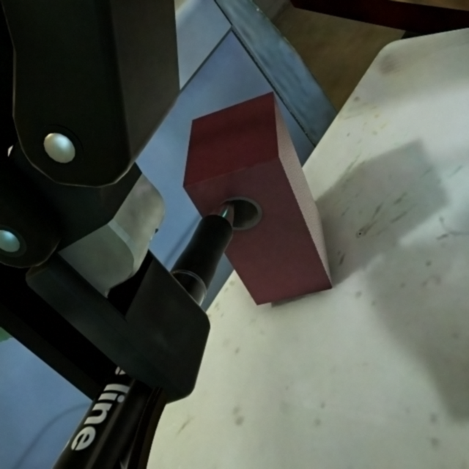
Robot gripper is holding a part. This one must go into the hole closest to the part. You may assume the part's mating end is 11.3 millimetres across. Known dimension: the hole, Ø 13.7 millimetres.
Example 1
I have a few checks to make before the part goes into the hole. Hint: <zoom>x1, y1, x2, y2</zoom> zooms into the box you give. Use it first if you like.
<zoom>140, 170, 310, 340</zoom>
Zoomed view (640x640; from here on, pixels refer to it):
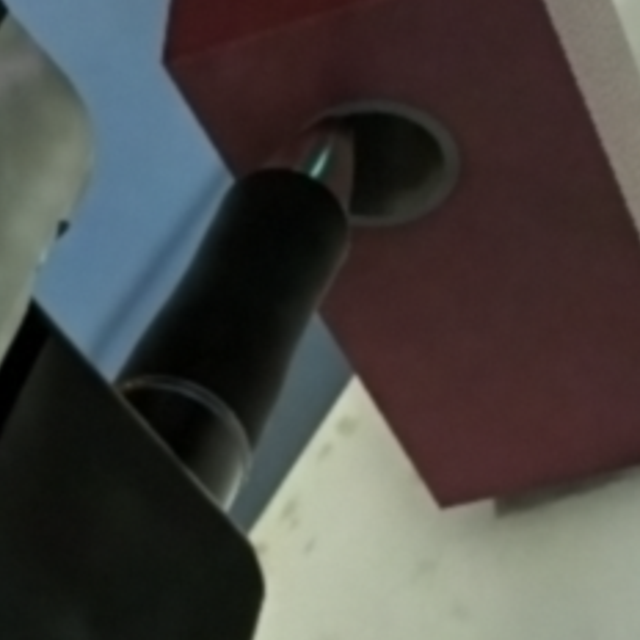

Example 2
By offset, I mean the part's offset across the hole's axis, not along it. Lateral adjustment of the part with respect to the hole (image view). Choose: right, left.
Right

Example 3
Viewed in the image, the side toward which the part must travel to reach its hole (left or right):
Right

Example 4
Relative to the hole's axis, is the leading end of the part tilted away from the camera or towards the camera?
Away

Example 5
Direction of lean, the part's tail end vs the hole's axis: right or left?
Left

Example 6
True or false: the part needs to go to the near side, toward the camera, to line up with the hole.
False

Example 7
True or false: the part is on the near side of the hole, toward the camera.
True

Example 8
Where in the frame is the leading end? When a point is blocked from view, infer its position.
[336, 129]

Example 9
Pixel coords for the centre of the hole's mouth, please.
[373, 165]

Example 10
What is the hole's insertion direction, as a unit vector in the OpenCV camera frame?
[0.02, -0.72, 0.70]

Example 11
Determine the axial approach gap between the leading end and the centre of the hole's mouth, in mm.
0.5 mm

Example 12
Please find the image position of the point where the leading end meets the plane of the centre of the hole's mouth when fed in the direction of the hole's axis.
[336, 126]

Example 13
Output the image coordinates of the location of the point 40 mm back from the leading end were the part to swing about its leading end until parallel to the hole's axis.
[324, 479]
